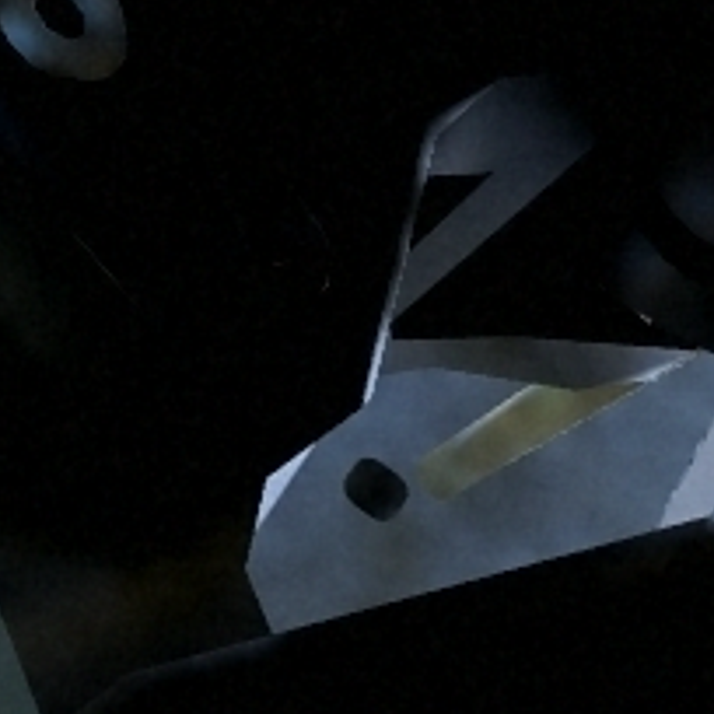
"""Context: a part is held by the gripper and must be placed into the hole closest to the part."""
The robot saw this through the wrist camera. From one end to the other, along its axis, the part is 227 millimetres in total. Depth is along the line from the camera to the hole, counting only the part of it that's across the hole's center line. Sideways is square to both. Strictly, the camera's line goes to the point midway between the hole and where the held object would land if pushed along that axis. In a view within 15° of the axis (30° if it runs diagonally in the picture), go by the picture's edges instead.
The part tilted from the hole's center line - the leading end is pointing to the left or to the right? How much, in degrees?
left, 10°

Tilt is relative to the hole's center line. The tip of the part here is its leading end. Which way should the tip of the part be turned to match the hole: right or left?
Right

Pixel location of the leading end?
x=438, y=475

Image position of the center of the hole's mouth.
x=376, y=489

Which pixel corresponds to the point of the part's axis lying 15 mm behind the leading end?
x=523, y=422

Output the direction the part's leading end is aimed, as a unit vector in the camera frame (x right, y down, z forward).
[-0.46, 0.33, 0.83]

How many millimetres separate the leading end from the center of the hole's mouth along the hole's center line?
5 mm

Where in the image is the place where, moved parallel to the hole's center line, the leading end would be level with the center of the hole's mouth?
x=417, y=499
